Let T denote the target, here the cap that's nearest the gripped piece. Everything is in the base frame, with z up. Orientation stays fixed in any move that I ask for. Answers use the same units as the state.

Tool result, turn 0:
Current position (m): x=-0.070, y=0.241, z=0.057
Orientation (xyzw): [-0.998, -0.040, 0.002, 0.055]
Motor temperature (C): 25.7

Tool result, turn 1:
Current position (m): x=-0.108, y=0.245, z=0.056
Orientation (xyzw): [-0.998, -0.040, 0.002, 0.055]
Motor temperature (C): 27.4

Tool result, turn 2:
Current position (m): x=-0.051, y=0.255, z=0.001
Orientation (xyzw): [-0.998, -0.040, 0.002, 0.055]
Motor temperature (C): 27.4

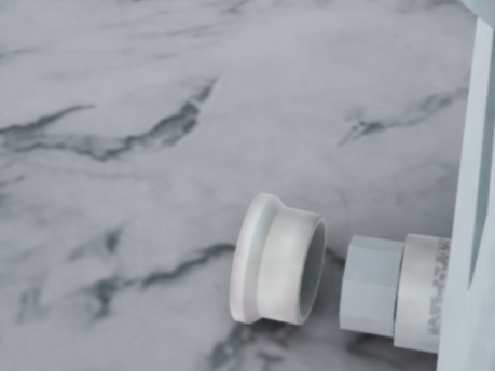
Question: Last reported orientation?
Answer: [-0.998, -0.040, 0.002, 0.055]
